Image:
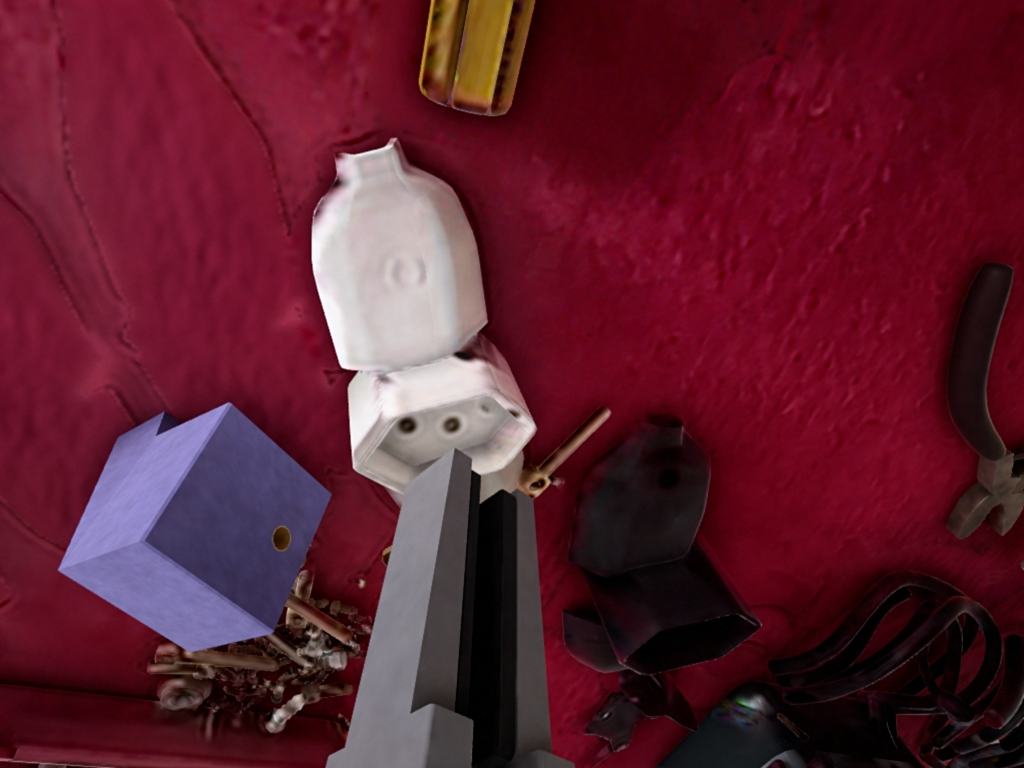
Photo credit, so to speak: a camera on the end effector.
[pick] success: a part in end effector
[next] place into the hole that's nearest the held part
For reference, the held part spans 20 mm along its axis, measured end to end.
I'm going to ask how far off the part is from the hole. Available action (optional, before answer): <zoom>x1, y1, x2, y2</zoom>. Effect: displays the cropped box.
<zoom>250, 510, 420, 680</zoom>
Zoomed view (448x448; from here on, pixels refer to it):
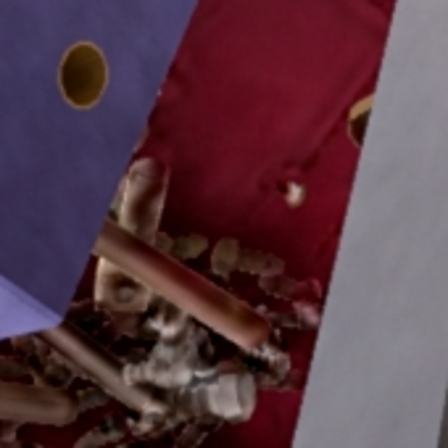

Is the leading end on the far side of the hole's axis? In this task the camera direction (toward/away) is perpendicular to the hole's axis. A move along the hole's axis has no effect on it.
yes

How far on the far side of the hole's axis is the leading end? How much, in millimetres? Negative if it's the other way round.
6

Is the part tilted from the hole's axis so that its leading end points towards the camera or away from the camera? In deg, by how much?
away, 2.5°

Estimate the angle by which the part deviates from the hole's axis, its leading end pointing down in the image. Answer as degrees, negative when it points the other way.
10.9
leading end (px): (358, 131)
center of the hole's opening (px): (83, 75)
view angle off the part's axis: 47.9°
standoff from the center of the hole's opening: 19 mm
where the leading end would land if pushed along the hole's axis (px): (171, 181)
